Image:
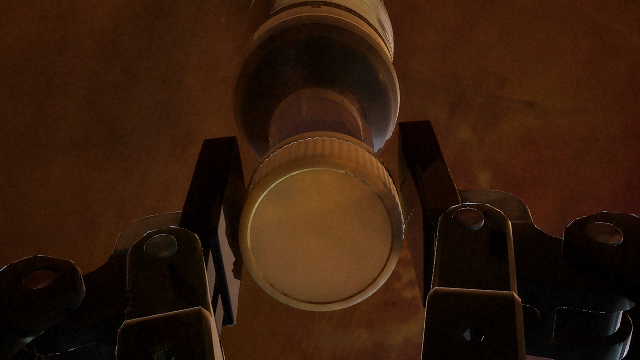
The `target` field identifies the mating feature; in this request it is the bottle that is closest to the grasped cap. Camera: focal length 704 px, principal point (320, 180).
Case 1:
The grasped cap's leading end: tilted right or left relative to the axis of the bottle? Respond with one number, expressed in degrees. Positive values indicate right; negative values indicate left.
0

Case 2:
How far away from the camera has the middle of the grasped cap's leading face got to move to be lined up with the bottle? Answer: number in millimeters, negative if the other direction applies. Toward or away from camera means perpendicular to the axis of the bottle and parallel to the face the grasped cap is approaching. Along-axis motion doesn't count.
0.0

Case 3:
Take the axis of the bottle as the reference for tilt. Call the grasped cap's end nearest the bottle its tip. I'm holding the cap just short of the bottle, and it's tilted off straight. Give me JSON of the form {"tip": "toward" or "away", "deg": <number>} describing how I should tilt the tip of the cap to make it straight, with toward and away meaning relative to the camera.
{"tip": "toward", "deg": 4}
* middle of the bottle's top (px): (320, 164)
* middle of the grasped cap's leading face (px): (321, 205)
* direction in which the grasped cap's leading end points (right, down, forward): [0.00, -0.30, 0.95]
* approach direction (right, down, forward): [-0.01, -0.37, 0.93]
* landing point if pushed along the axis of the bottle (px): (320, 164)
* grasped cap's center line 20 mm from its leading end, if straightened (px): (322, 248)
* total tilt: 4°
